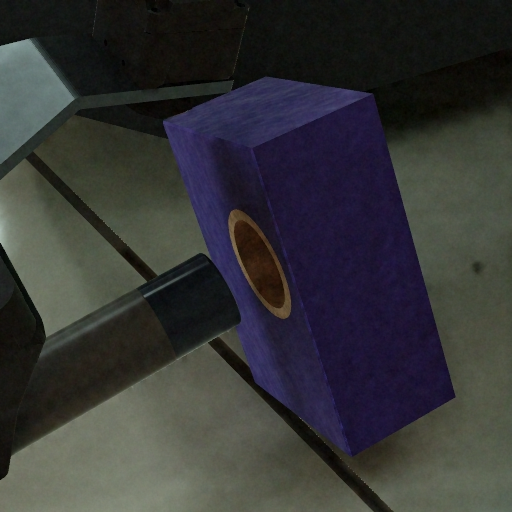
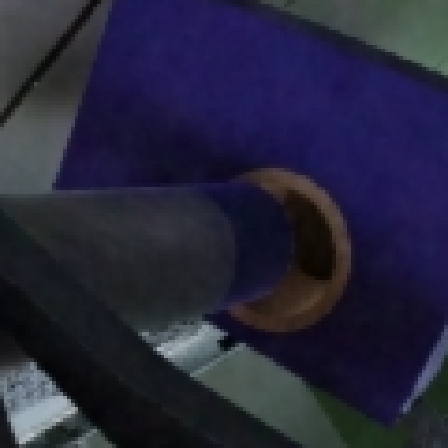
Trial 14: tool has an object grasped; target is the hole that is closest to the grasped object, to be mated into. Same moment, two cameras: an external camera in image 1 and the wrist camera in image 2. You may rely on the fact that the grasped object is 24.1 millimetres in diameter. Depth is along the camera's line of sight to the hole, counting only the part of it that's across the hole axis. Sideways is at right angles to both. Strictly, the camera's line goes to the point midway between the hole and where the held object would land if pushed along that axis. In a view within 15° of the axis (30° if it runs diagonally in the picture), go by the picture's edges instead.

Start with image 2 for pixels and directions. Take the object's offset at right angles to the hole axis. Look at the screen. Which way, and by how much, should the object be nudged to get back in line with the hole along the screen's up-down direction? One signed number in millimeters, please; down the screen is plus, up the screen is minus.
+4.4 mm

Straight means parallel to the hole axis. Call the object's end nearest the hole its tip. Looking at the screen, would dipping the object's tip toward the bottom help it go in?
No

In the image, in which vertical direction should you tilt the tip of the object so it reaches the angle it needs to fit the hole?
Up
